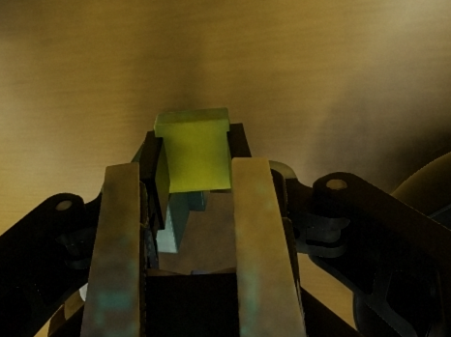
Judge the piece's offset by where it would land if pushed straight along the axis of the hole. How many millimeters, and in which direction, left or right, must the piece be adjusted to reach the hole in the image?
3.3 mm, right
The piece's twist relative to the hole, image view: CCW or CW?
CCW
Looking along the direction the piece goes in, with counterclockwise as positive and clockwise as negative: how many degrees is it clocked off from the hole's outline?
11°
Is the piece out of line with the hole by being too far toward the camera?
No
